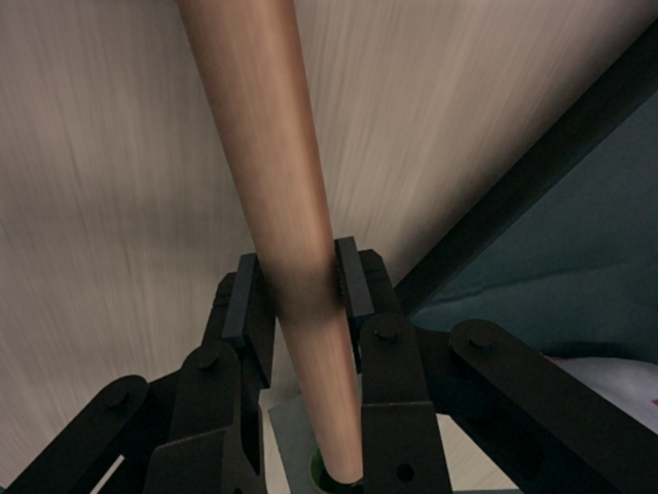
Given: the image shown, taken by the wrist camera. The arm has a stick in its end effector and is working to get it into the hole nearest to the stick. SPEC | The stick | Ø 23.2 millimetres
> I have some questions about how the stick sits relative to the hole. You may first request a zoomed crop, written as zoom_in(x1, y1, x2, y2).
zoom_in(250, 344, 400, 494)
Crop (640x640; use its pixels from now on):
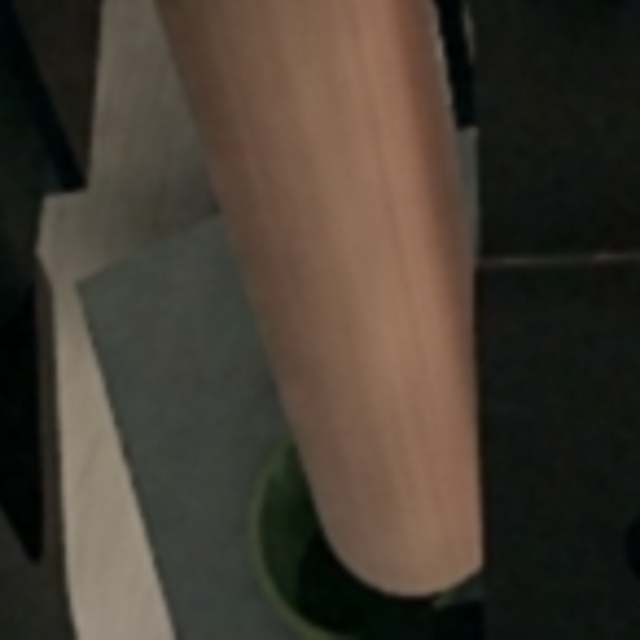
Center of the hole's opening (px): (361, 517)
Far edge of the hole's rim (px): (327, 416)
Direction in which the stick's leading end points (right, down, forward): [0.14, 0.81, 0.57]
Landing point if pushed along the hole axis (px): (419, 504)
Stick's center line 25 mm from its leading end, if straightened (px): (385, 400)
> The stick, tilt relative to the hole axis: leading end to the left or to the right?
Left
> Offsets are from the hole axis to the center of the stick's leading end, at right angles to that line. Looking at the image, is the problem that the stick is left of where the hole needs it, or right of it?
It's right of it.
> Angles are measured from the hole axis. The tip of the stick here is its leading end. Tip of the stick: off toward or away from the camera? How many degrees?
Toward, 3°
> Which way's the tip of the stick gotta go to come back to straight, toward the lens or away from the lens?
Away
